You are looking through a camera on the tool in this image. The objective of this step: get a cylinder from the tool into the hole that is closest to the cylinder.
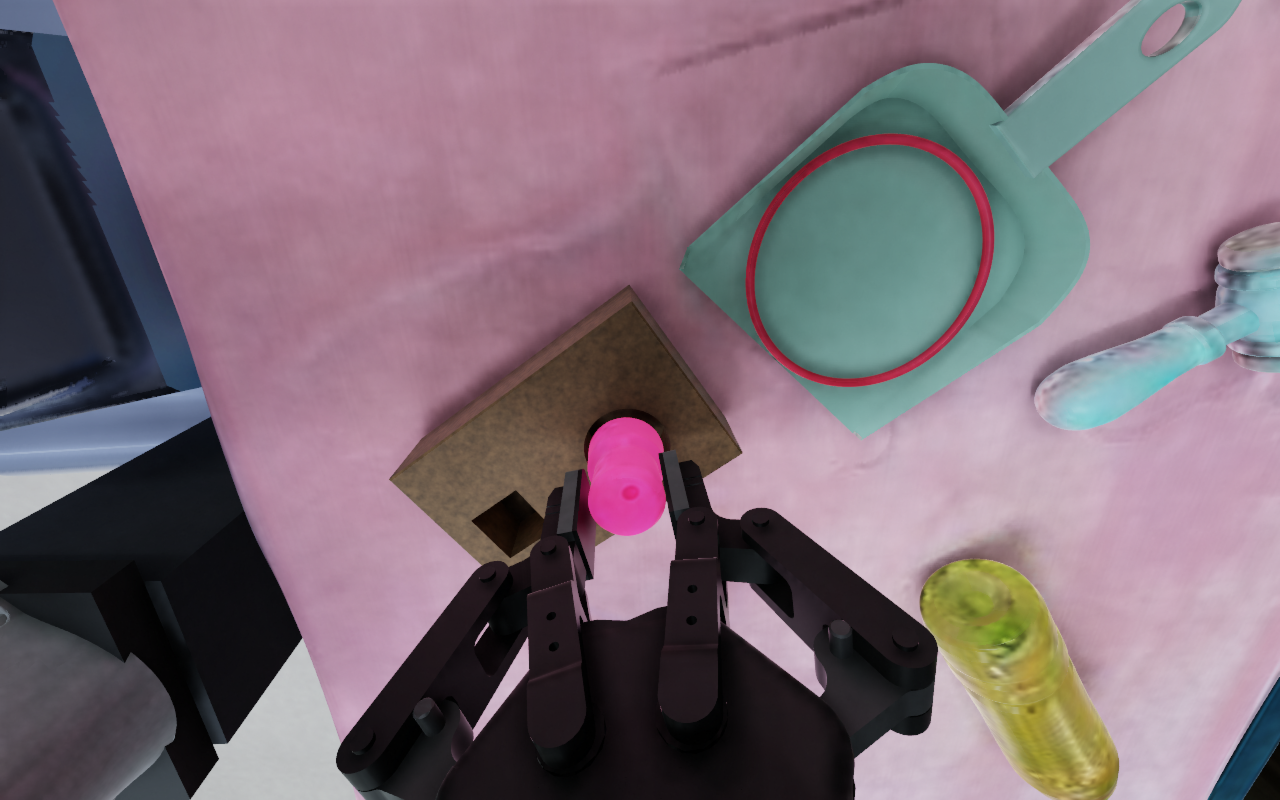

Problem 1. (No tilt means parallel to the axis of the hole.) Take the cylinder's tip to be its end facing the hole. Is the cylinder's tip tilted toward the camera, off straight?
No.

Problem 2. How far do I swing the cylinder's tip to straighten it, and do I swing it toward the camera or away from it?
2.5°, toward the camera
